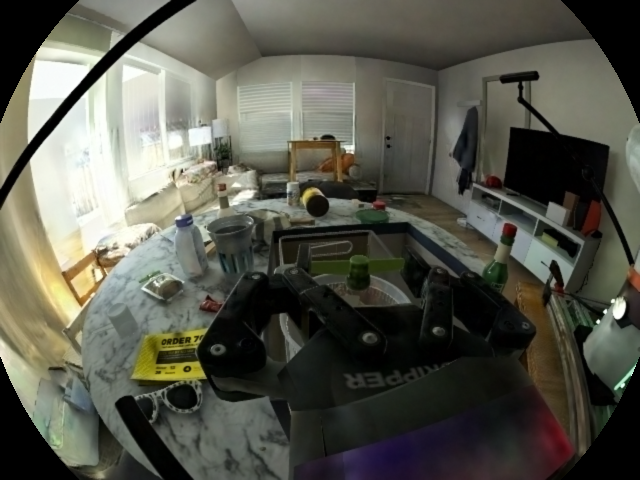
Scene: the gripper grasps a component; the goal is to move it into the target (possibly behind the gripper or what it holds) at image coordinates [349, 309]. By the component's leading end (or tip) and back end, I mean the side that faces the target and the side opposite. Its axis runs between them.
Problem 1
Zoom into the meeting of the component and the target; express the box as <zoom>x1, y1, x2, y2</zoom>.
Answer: <zoom>210, 180, 490, 460</zoom>
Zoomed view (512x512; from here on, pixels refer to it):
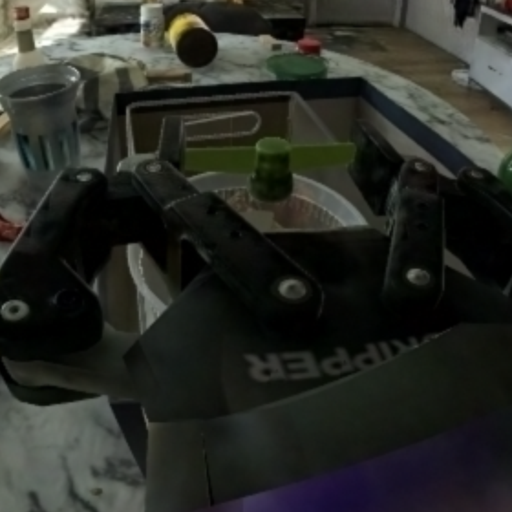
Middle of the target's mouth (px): [254, 236]
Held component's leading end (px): [269, 192]
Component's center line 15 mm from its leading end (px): [272, 160]
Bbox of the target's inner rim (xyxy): [134, 170, 371, 335]
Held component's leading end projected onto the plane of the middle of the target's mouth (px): [262, 255]
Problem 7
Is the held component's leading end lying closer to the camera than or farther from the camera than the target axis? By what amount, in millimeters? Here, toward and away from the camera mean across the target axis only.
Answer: 12 mm closer
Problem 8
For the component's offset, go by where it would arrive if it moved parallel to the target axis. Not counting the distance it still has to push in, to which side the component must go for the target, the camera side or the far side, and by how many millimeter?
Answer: To the far side, 12 mm.
